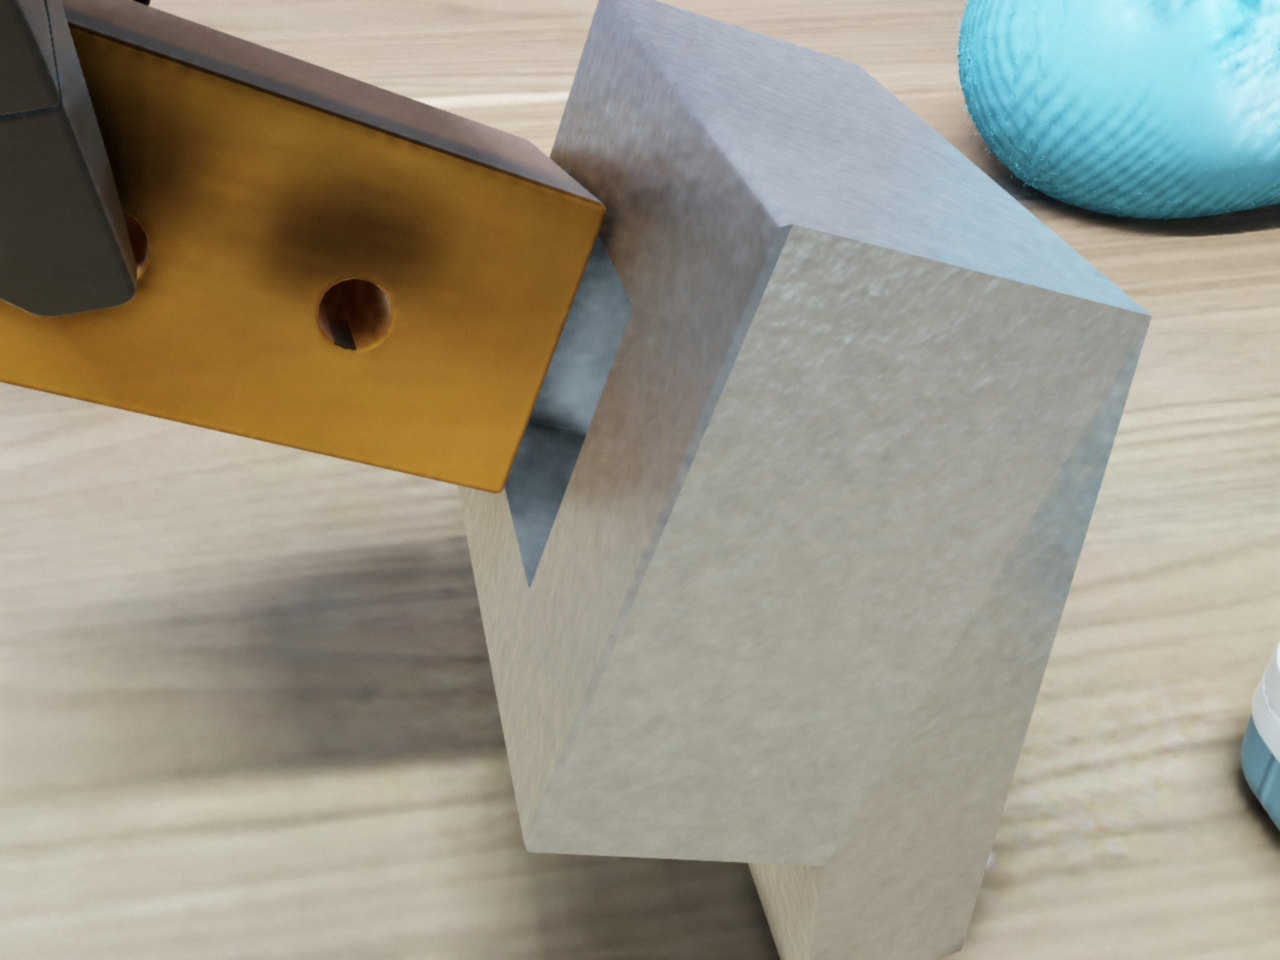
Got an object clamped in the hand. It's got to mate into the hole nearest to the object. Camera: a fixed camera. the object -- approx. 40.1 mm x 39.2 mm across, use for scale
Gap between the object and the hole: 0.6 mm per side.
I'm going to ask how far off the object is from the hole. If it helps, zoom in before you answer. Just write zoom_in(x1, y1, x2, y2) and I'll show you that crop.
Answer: zoom_in(0, 0, 770, 770)
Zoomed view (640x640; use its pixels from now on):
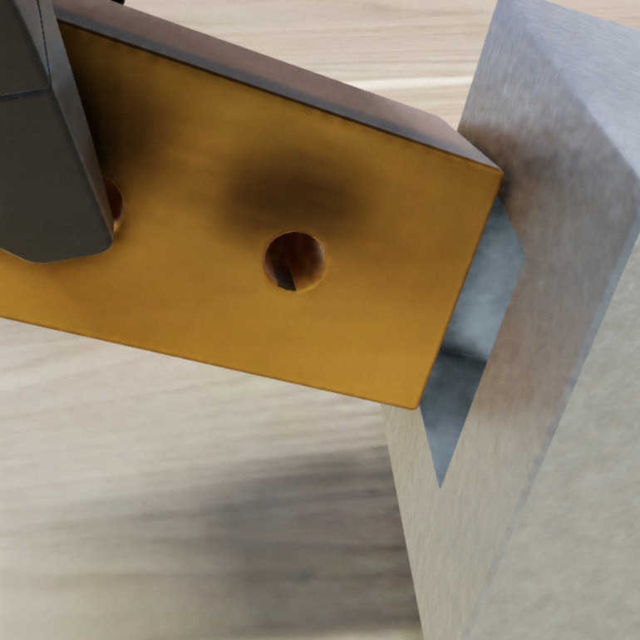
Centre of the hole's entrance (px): [456, 308]
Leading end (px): [430, 255]
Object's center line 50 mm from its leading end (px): [112, 162]
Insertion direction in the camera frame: [0.92, 0.15, 0.36]
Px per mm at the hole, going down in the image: 6.4
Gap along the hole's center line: 3 mm
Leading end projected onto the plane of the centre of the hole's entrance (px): [447, 259]

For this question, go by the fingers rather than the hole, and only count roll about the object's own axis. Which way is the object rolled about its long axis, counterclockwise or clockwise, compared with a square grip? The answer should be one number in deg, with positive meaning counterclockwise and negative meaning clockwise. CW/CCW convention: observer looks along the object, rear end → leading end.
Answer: 28

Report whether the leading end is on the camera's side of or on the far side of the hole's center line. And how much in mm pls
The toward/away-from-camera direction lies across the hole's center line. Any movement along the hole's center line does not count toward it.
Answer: Far side, 10 mm

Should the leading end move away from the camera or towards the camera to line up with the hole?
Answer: Towards

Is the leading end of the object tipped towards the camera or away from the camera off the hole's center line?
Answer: Away

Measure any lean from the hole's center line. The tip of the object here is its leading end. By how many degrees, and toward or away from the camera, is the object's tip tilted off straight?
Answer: 3 degrees, away from the camera.

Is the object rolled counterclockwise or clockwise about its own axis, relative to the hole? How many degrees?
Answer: Counterclockwise, 10 degrees

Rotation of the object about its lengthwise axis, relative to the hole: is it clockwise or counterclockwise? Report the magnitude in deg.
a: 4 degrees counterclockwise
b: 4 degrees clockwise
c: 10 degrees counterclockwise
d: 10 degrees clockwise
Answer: c

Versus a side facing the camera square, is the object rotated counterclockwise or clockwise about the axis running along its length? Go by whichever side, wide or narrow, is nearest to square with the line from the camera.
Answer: Clockwise

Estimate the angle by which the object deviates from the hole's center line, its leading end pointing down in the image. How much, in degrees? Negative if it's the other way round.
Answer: 4

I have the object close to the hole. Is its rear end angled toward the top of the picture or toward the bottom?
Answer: Top
